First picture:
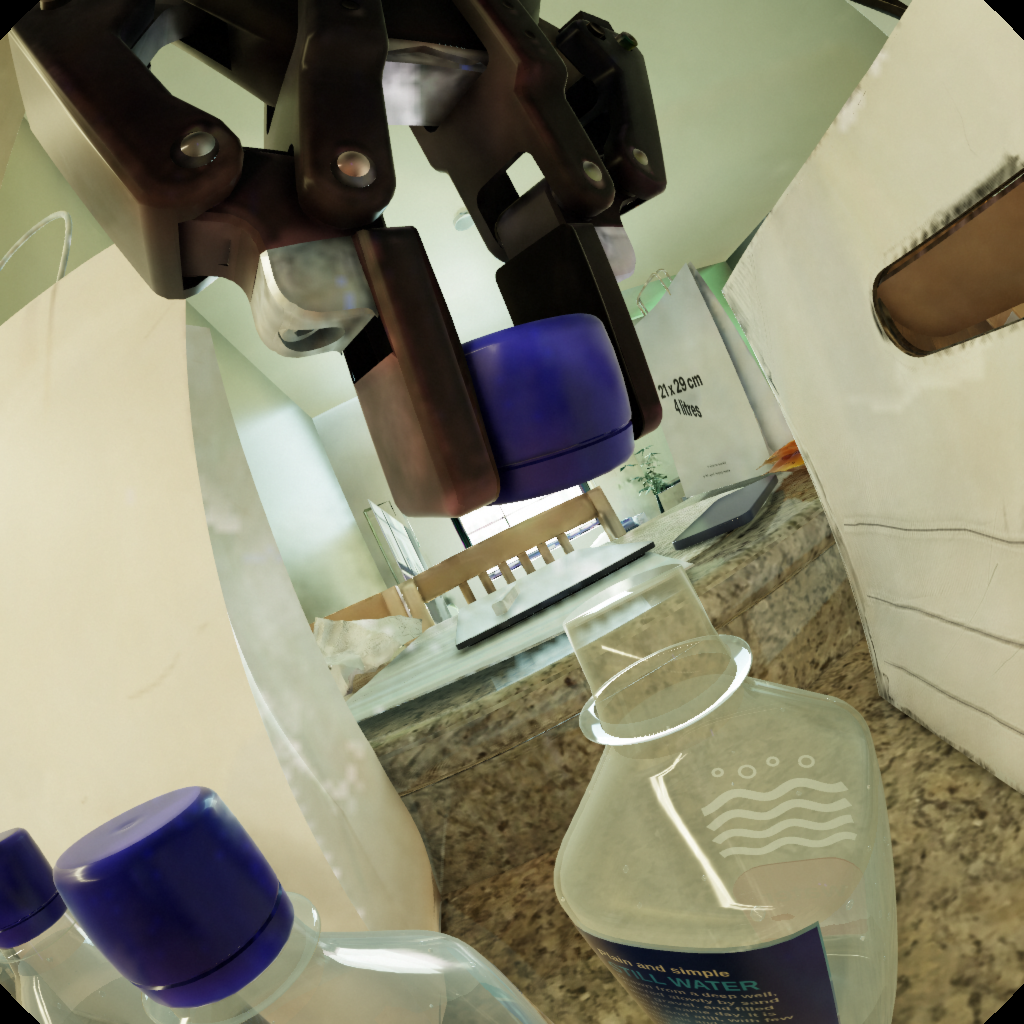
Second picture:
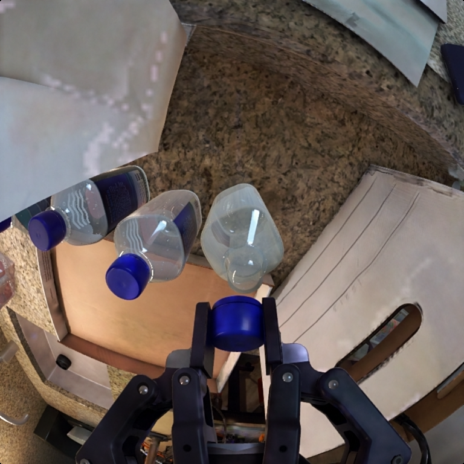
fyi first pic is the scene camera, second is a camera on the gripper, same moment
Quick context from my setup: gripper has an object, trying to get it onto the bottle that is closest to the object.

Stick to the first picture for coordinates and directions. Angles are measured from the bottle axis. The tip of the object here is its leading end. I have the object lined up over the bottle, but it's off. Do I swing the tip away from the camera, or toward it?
Toward the camera.

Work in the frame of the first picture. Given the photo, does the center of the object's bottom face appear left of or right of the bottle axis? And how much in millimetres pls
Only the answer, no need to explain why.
Left, 2 mm

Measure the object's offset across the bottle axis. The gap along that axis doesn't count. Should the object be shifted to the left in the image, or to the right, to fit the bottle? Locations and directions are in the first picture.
It should be shifted to the right.

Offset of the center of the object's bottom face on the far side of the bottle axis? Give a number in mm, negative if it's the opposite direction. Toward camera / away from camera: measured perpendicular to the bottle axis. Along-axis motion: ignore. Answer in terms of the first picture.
-6

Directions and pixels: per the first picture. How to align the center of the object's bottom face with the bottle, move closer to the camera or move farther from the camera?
Farther
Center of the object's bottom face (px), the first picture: (546, 473)
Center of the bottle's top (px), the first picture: (621, 594)
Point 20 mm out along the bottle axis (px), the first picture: (569, 489)
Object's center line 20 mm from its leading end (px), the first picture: (509, 349)
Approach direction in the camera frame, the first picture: [0.45, 0.89, -0.05]
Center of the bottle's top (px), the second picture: (245, 279)
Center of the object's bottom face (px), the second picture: (237, 308)
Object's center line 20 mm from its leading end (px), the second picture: (238, 341)
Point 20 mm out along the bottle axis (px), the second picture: (246, 298)
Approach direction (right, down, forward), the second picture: [0.01, -0.36, 0.93]
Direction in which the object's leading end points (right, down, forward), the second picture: [0.00, -0.65, 0.76]
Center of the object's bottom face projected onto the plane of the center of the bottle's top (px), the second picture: (237, 285)
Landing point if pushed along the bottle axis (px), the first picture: (613, 608)

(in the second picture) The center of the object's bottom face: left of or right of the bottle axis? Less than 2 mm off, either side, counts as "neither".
Left

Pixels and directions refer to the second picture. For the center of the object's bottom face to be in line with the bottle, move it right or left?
Right
